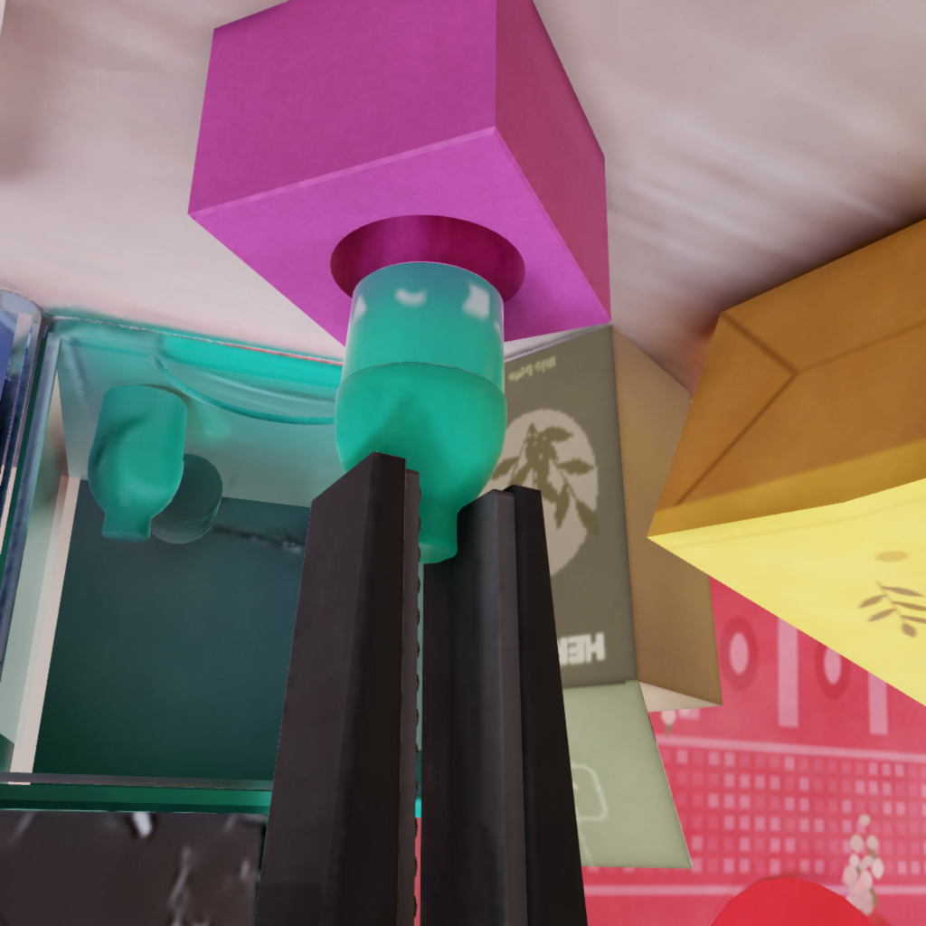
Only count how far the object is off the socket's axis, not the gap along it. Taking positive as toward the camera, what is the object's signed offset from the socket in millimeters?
+2.8 mm

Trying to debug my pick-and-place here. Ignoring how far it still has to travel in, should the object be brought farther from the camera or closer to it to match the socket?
Farther

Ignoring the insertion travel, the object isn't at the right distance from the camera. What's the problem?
It's too close to the camera.
